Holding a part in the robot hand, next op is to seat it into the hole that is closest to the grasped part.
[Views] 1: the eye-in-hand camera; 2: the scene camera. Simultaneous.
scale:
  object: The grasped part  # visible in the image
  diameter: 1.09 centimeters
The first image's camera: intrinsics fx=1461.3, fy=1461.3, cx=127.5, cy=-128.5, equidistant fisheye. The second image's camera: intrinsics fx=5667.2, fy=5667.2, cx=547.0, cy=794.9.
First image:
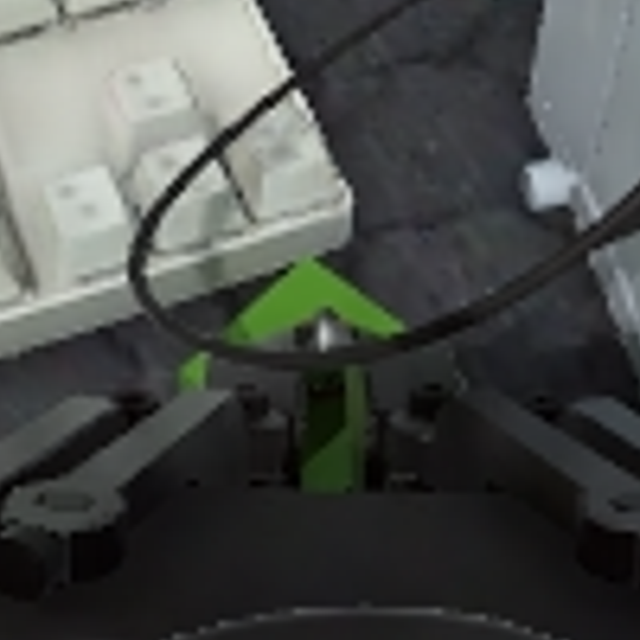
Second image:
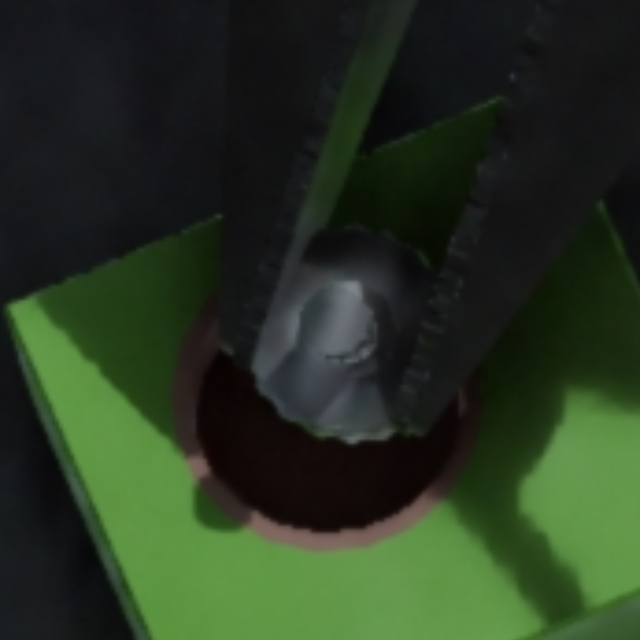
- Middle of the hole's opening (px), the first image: (323,357)
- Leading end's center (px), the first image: (321,364)
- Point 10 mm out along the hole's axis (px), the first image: (325,328)
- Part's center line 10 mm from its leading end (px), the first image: (325,326)
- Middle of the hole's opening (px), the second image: (327,397)
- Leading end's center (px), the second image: (358,338)
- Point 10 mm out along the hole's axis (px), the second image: (325,361)
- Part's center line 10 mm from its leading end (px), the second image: (338,325)
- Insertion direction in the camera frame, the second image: [-0.03, 0.11, 0.99]
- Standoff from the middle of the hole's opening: 3.2 mm
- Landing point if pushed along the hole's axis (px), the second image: (358,350)
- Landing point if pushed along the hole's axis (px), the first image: (321,373)
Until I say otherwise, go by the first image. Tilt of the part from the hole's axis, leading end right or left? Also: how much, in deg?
1° left
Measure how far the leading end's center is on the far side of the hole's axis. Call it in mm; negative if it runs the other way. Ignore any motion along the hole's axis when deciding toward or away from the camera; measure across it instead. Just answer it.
-3.0
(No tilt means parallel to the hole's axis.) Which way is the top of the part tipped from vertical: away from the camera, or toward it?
away
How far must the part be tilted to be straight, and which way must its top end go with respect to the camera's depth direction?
9 degrees, top end toward the camera
